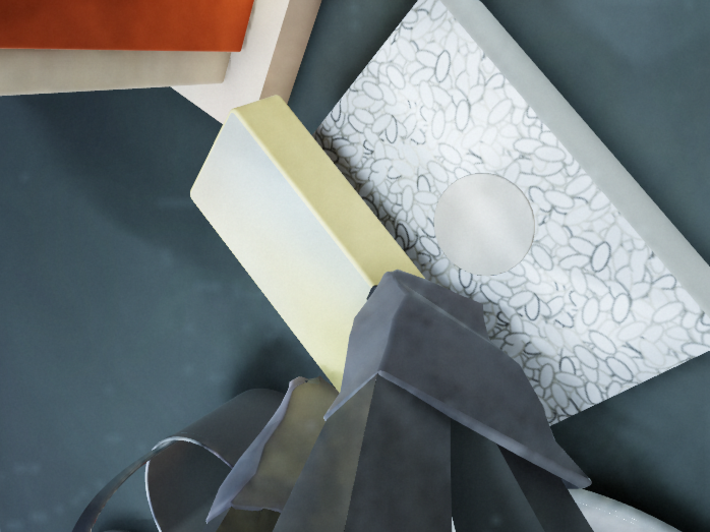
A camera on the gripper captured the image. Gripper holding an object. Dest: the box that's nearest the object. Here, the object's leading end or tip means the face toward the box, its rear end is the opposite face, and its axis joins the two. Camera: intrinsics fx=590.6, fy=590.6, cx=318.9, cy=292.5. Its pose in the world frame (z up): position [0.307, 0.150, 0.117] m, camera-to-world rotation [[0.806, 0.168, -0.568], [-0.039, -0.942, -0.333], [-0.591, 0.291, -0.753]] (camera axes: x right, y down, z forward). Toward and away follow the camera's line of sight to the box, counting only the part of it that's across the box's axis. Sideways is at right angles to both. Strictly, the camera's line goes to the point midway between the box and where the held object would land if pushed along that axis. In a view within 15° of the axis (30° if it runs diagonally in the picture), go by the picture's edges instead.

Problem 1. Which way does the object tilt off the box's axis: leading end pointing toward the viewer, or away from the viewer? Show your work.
If it were straight, the object would be seen about 37° from end-on
It's seen about 47° from end-on
Its rear end leans 47 - 37 = 10° away from the viewer, so its leading end points toward the viewer
Answer: Toward
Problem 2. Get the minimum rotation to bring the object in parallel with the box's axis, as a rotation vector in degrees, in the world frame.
[-10, 6, 0]
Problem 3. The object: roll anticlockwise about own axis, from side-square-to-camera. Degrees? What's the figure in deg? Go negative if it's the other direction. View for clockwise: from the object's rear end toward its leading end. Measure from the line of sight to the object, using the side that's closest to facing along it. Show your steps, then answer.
Across its leading end, its midline runs from [251, 137] to [508, 467]
Square to the camera, that would run from [254, 132] to [502, 468]
So it's rolled about 2° anticlockwise
Answer: 2
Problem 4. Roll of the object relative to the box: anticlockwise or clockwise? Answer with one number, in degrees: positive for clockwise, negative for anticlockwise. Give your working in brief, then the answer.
Across its leading end, its midline runs from [251, 137] to [508, 467]
Matched to the box, that would run from [249, 141] to [512, 466]
So it's rolled about 1° clockwise
Answer: 1
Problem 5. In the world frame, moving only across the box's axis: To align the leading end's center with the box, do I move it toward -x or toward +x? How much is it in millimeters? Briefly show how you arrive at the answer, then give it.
Move toward the bottom of the picture ≈ -2.0 mm, along [0.56, -0.83, 0.00]
Move away from the viewer ≈ -20.6 mm, along [-0.83, -0.56, 0.00]
x: -2.0 × 0.56 + -20.6 × -0.83 = 16.0 mm
Answer: +x, 16.0 mm
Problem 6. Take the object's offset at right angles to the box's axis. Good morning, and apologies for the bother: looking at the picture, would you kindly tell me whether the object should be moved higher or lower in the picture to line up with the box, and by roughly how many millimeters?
Higher, by 2.0 mm
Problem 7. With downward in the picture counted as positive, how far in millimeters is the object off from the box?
+2.0 mm
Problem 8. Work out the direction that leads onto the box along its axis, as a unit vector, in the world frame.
[0.00, 0.00, -1.00]
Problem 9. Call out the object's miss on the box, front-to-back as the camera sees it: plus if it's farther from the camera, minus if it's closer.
+20.6 mm
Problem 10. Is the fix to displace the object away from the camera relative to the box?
No
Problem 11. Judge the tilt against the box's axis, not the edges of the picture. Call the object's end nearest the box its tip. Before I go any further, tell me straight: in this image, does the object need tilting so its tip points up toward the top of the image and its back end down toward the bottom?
No
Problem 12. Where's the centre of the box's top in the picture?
[480, 225]
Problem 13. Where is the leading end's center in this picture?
[375, 297]
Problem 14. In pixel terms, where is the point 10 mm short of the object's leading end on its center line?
[341, 322]
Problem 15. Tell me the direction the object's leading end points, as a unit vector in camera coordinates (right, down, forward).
[0.65, -0.43, 0.62]
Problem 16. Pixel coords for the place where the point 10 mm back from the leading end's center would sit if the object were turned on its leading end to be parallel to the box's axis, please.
[345, 314]
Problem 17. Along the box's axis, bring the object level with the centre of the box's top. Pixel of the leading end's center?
[398, 284]
